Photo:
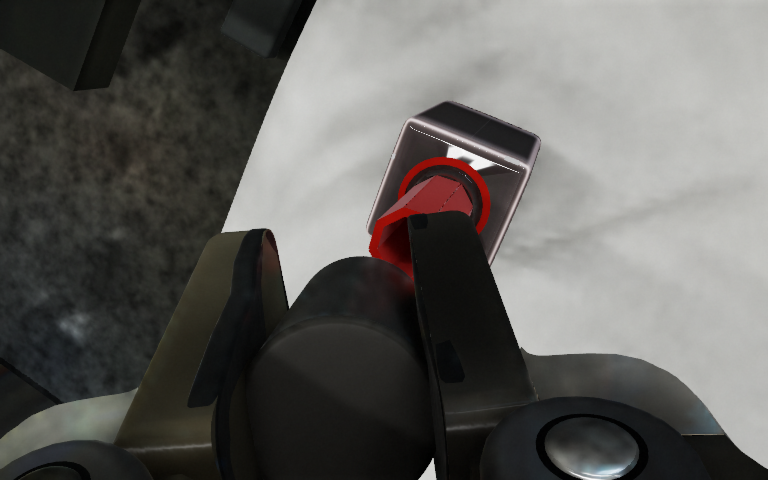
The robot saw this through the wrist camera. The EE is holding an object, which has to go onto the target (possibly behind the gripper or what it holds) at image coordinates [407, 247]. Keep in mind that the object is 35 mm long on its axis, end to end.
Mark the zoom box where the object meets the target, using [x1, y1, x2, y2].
[100, 20, 560, 480]
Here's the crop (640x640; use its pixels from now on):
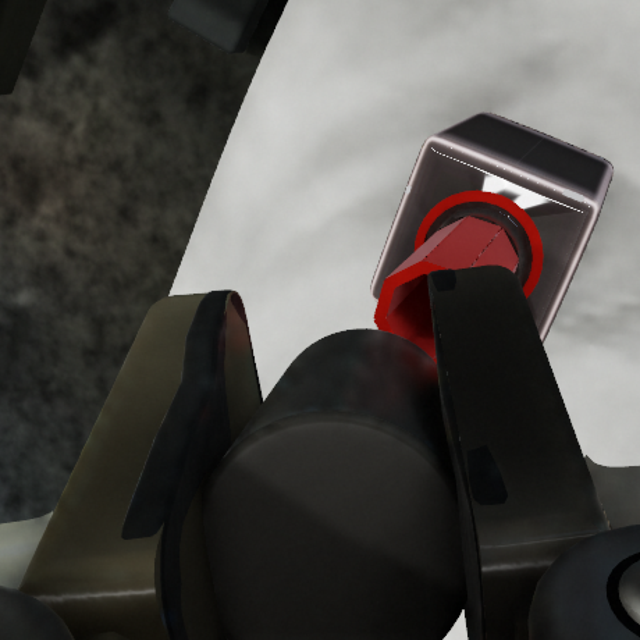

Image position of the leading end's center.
(364, 419)

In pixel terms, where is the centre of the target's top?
(427, 316)

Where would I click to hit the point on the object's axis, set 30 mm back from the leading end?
(338, 526)

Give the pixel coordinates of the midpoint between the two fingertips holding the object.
(346, 387)

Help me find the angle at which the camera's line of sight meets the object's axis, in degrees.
13.3°

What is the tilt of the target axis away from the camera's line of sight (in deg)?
19.7°

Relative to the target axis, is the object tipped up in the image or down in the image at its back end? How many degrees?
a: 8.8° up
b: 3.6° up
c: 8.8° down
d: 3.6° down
a

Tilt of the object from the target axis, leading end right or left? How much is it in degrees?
left, 11.9°

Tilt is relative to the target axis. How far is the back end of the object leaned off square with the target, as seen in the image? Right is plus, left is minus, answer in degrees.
11.9°

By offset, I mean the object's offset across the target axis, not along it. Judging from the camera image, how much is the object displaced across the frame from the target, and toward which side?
1 mm toward the left

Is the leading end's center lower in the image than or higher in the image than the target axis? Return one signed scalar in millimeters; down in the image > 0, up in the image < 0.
+3

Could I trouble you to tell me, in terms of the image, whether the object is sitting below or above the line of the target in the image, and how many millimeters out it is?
Below, 3 mm

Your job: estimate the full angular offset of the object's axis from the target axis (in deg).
14.9°

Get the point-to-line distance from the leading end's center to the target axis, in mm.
4 mm
